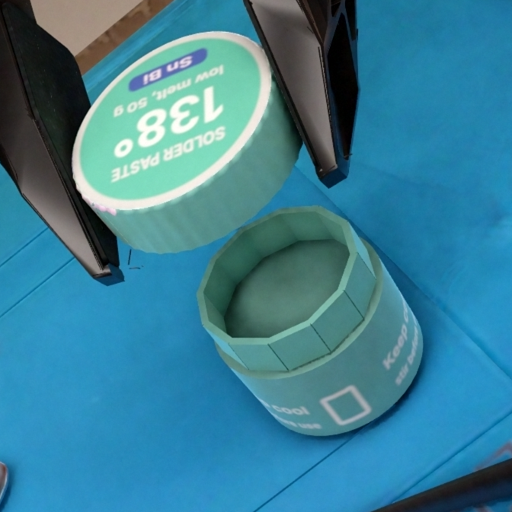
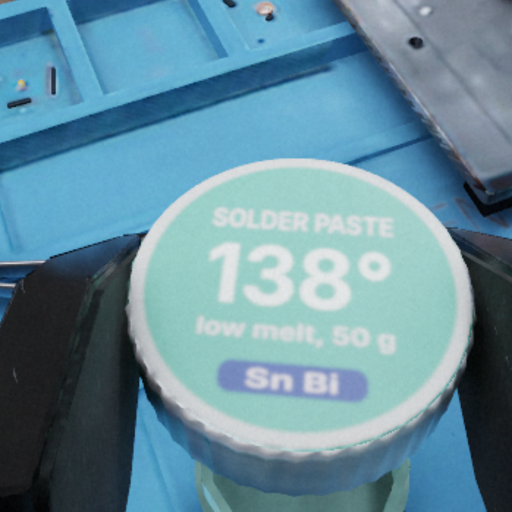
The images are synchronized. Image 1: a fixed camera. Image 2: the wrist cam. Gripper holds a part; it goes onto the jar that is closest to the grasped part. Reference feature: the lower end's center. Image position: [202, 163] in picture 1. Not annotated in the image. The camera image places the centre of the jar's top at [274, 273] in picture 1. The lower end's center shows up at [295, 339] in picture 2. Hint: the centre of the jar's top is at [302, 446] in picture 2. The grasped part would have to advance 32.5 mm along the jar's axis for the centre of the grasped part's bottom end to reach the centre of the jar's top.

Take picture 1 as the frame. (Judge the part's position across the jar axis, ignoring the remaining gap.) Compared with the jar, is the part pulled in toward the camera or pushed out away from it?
Pulled in
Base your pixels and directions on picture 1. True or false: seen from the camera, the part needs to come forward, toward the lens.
False
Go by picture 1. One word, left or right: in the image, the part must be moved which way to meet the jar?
left
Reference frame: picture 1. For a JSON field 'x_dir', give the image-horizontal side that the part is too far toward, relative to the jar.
right
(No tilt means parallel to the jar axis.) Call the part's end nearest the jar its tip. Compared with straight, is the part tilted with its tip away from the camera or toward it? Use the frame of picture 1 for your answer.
It's tilted with its tip away from the camera.
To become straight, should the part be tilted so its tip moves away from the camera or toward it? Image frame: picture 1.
It should be tilted so its tip moves toward the camera.
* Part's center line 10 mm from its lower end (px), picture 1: [173, 125]
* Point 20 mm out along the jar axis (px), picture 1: [224, 206]
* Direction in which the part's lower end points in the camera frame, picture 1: [0.54, 0.53, 0.65]
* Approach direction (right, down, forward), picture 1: [0.54, 0.56, 0.62]
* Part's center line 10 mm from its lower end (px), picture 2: [297, 295]
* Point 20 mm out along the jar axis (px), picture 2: [308, 394]
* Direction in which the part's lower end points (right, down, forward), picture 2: [0.04, 0.61, 0.79]
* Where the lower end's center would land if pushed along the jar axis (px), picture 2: [289, 434]
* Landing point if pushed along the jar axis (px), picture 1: [285, 276]
